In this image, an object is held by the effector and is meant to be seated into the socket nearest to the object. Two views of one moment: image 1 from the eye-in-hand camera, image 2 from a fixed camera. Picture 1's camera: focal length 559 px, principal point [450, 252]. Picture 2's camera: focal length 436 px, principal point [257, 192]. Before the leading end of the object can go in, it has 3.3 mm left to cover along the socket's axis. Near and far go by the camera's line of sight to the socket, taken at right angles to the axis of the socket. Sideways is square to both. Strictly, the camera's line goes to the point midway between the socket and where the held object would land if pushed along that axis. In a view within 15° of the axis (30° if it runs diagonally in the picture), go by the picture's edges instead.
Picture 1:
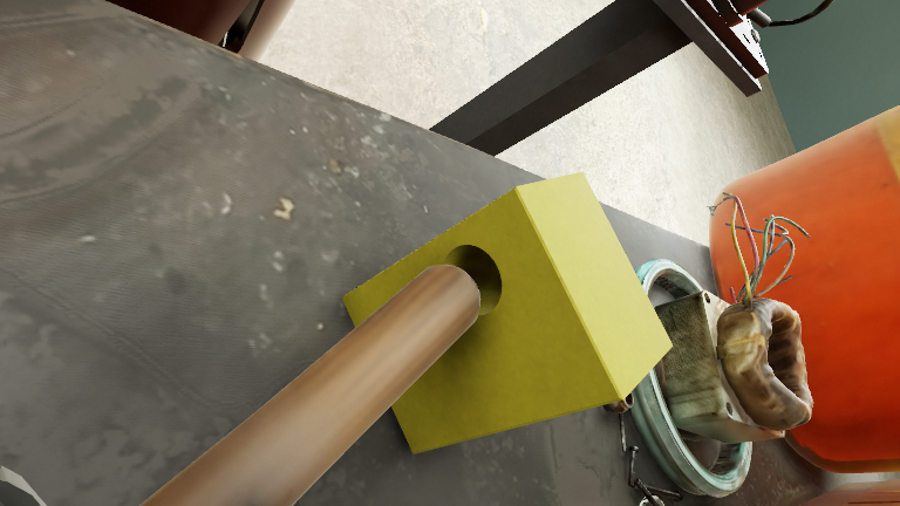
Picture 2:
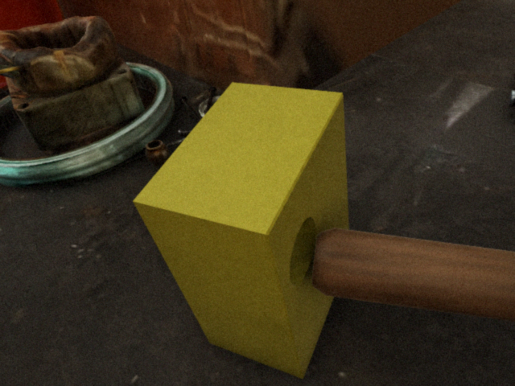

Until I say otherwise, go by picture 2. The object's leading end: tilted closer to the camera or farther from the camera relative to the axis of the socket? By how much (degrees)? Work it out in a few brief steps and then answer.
If it were straight, the object would be seen about 75° from end-on
It's seen about 90° from end-on
Its back end leans 90 - 75 = 15° farther from the camera, so its leading end points closer to the camera
Answer: closer, 15 degrees
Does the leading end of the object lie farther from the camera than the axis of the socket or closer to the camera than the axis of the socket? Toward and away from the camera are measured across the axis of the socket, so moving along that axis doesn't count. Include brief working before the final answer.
Picture 2: leading end at [314, 259], socket at [303, 251]
Picture 1: leading end at [458, 287], socket at [471, 280]
Let g be the gap along the axis, d the offset away from picture 2's camera, and s the offset downward in picture 2
s ≈ 1.5 mm
In picture 2 it looks 4.0 mm out along the axis: 0.96 g + 0.29 d = 4.0
In picture 1 it looks 0.6 mm across the axis (down is positive): 0.61 d - 0.8 s = 0.6
Solving: g = 3.3 mm, d = 3.0 mm
Answer: farther
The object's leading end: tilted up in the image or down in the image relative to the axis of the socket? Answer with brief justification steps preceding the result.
Leading end at [314, 259]
50 mm back along its center line: [475, 281]
If it were straight, that would be at [483, 303]
The difference has a component of 20.2 px up in the image
At about 3.41 px/mm, that's 20.2 / 3.41 = 5.9 mm
Its back end leans asin(5.9 / 50) = 7° that way, so its leading end points down in the image
Answer: down
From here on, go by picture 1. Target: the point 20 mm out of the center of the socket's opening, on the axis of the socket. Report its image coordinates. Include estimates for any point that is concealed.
[429, 297]
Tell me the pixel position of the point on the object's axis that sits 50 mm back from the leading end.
[344, 391]
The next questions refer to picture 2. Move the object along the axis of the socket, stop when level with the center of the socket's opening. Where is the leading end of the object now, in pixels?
[304, 256]
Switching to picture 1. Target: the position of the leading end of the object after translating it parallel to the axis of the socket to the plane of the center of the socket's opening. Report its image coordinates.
[464, 285]
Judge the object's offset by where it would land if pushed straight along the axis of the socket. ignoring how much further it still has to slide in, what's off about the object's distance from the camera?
it's too far
